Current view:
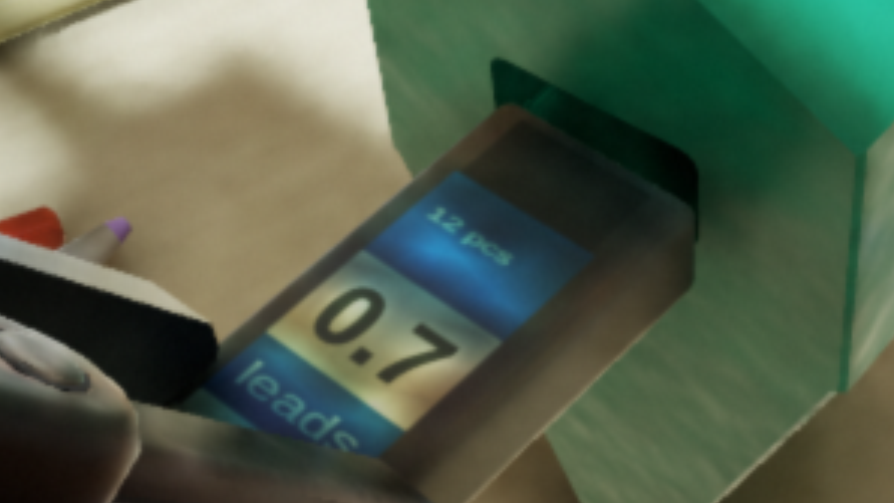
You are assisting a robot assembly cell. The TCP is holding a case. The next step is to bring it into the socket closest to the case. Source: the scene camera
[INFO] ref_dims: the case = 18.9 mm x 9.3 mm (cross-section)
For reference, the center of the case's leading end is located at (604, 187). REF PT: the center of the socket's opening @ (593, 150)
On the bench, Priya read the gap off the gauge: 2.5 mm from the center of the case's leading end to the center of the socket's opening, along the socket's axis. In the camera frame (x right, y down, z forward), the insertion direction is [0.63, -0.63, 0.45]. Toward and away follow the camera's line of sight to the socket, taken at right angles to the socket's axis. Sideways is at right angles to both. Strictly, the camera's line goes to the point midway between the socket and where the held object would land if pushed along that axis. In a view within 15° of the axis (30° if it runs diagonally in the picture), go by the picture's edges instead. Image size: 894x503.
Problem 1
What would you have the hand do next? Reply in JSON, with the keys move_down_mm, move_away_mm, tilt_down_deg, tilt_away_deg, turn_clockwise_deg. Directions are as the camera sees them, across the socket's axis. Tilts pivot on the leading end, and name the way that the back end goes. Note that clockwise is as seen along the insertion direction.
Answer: {"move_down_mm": -2.6, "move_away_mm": 1.5, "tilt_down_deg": 3, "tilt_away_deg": -1, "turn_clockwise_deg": 0}
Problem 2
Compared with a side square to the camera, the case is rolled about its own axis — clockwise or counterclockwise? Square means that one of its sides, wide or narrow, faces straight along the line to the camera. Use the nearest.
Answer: counterclockwise
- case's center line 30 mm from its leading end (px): (323, 440)
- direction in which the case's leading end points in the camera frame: [0.67, -0.60, 0.44]
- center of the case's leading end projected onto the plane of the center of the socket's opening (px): (624, 167)
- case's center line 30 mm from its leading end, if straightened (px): (338, 453)
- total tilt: 3°
